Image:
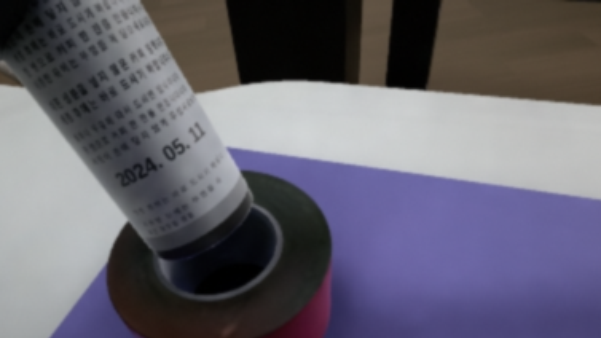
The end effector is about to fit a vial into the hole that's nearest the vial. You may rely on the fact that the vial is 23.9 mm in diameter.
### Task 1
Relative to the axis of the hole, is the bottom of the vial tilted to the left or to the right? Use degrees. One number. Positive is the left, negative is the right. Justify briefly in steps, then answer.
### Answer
Bottom at (206, 226)
30 mm back along its center line: (119, 98)
If it were straight, that would be at (164, 100)
The difference has a component of 45.0 px to the left
At about 5.97 px/mm, that's 45.0 / 5.97 = 7.5 mm
Its top leans asin(7.5 / 30) = 14° that way, so its bottom points to the right
Final answer: -14
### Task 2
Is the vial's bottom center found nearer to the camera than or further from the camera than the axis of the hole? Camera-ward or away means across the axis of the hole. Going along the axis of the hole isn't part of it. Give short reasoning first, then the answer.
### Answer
Bottom at (206, 226), hole at (217, 244)
Gap along the axis ≈ 7.9 mm
Pushed straight in, it lands at (214, 250)
Its miss has a component of 4.5 px nearer to the camera
Scale that way ≈ 3.29 px/mm
Offset = 4.5 / 3.29 = 1.4 mm
Final answer: Nearer
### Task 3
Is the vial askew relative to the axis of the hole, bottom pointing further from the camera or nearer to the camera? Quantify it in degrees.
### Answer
Nearer, 22 deg
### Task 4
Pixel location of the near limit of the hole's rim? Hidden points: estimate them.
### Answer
(232, 290)
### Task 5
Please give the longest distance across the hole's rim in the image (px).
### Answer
118 px
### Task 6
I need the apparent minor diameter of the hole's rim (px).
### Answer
87 px
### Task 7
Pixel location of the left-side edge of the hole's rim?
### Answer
(159, 263)
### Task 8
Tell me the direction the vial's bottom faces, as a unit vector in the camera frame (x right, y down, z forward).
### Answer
[0.46, 0.77, 0.45]
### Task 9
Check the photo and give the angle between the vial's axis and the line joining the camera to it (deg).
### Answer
68 deg
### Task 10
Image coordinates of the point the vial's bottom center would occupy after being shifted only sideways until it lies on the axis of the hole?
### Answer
(209, 220)
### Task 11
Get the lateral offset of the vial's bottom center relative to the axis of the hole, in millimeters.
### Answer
1.7 mm
